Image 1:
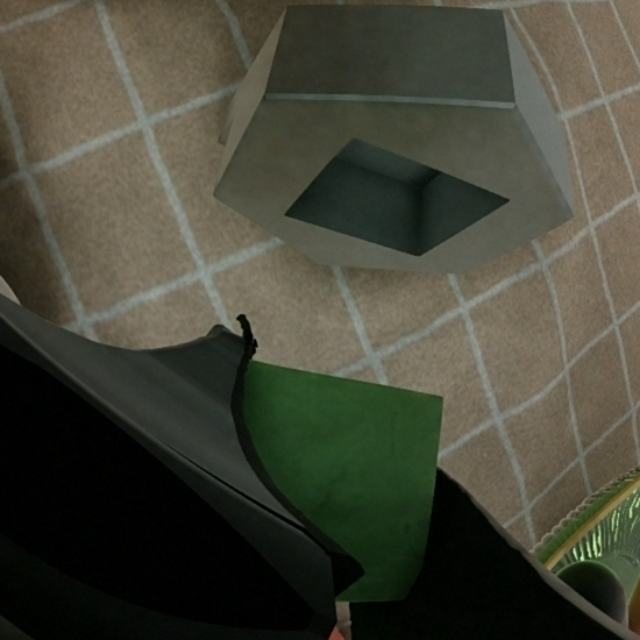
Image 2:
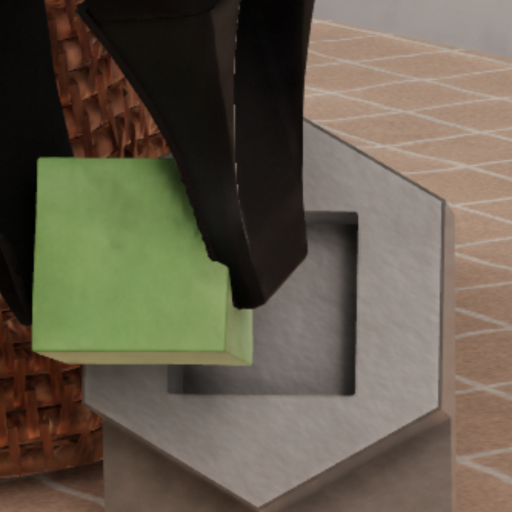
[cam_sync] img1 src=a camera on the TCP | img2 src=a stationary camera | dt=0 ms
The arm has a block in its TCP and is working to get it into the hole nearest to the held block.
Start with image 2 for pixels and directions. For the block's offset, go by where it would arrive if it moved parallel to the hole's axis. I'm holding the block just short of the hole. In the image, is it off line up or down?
up

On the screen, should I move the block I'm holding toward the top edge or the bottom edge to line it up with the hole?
bottom

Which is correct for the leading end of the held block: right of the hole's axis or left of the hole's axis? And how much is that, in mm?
Left, 14 mm

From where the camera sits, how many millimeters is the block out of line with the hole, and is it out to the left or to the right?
14 mm, to the left
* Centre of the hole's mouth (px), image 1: (391, 207)
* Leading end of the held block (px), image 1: (306, 384)
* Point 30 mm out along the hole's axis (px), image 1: (377, 346)
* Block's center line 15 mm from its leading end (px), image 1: (293, 468)
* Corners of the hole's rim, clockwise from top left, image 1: (350, 136), (512, 200), (418, 257), (283, 215)
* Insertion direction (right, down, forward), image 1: [0.15, -0.88, 0.44]
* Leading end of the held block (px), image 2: (160, 273)
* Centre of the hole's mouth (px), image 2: (262, 302)
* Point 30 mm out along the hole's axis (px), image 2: (241, 286)
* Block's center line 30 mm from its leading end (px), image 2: (134, 255)
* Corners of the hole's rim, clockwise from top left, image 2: (171, 209), (358, 210), (355, 396), (166, 394)
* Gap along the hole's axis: 40 mm
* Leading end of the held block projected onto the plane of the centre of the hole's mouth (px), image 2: (192, 295)
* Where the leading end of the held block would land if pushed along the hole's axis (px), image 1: (335, 185)

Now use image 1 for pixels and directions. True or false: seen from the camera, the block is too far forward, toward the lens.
True
